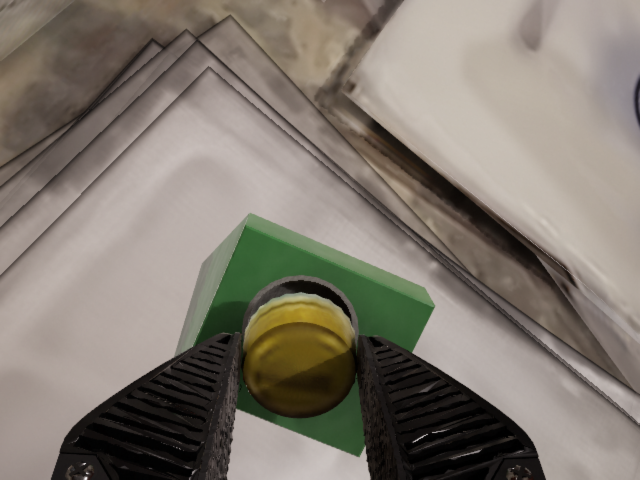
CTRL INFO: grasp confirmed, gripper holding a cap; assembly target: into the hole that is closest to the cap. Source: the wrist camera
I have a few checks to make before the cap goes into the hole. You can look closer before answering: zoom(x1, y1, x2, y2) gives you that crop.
zoom(220, 210, 440, 430)
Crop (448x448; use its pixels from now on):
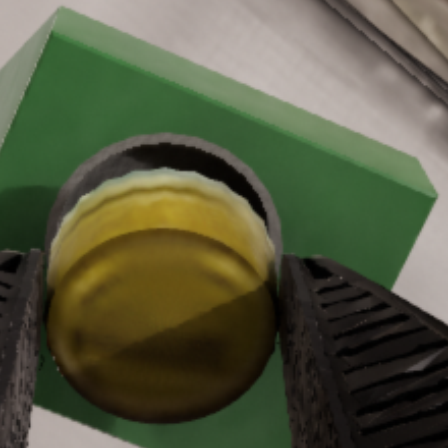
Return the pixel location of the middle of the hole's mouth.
(163, 247)
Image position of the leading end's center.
(162, 270)
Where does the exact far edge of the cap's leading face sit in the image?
(161, 367)
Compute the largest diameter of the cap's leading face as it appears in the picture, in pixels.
228 px
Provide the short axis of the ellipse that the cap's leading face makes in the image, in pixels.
199 px
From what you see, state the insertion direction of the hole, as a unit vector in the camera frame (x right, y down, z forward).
[-0.02, -0.22, 0.97]
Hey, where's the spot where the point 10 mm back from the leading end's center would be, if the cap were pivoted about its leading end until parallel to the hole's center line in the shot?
(162, 301)
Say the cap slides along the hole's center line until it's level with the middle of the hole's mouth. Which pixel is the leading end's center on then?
(162, 235)
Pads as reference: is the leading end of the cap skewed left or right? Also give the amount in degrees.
Right, 1°
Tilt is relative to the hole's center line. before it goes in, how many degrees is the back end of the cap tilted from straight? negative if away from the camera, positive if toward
-9°
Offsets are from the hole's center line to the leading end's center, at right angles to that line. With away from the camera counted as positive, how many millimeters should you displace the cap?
2 mm
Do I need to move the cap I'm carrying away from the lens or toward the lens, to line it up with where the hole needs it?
I need to move it away from the lens.
